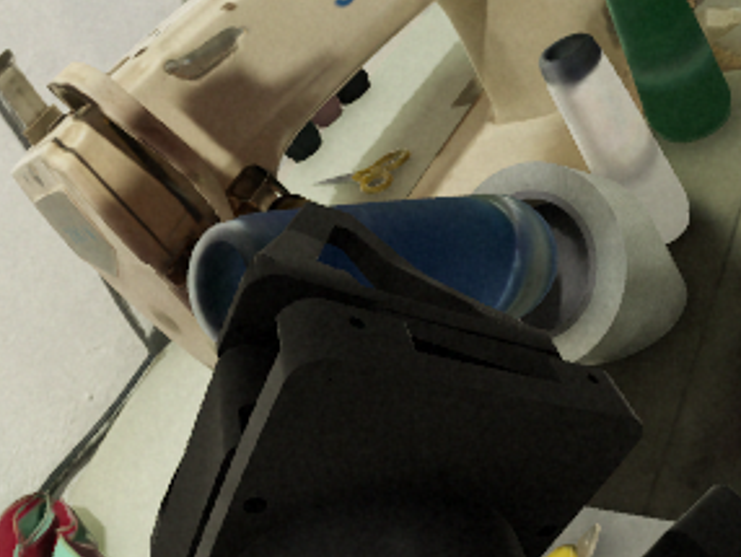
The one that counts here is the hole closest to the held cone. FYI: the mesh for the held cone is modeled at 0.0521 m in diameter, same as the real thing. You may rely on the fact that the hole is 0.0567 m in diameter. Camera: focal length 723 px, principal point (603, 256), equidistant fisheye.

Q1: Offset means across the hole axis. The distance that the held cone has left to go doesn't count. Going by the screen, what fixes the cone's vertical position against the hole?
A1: Bring it lower
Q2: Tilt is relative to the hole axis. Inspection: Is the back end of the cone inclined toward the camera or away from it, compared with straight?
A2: The back end is inclined 3° toward the camera.
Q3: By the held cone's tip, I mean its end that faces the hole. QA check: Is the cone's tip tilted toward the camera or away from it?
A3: The tip is tilted 3° away from the camera.
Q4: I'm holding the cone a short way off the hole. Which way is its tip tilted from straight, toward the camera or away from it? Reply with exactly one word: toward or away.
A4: away
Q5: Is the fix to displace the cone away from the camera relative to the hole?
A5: No
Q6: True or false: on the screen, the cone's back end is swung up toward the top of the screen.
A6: False
